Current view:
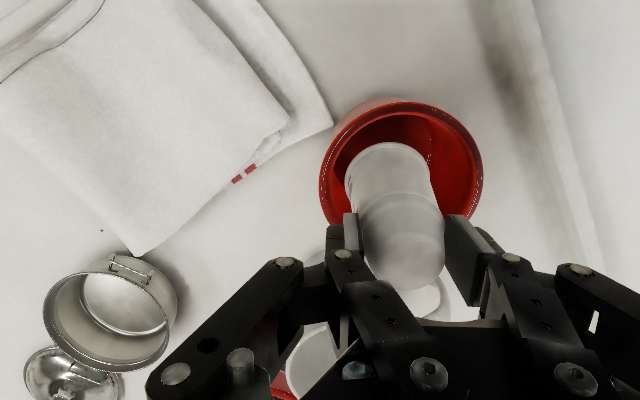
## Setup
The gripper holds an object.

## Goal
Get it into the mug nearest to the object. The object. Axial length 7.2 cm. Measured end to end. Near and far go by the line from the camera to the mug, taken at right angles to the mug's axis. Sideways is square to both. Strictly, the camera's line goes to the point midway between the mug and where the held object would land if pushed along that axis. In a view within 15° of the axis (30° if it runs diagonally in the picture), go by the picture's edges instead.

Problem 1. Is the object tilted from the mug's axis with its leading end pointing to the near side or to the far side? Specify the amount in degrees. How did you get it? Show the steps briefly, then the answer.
If it were straight, the object would be seen about 21° from end-on
It's seen about 29° from end-on
Its tail end leans 29 - 21 = 8° to the far side, so its leading end points to the near side
Final answer: 8 degrees to the near side

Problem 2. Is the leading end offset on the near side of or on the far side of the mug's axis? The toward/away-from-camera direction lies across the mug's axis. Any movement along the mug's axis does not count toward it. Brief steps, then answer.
Leading end at (386, 180), mug at (399, 186)
Gap along the axis ≈ 4.5 mm
Pushed straight in, it lands at (385, 178)
Its miss has a component of 13.9 px to the near side
Scale that way ≈ 1.68 px/mm
Offset = 13.9 / 1.68 = 8.3 mm
Final answer: near side

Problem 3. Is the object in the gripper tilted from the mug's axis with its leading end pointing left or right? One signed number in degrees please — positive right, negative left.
5

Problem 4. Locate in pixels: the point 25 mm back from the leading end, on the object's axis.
(392, 204)

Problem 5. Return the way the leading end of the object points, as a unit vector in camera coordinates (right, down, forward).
[0.03, -0.51, 0.86]

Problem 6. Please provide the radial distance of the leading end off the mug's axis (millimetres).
9.6
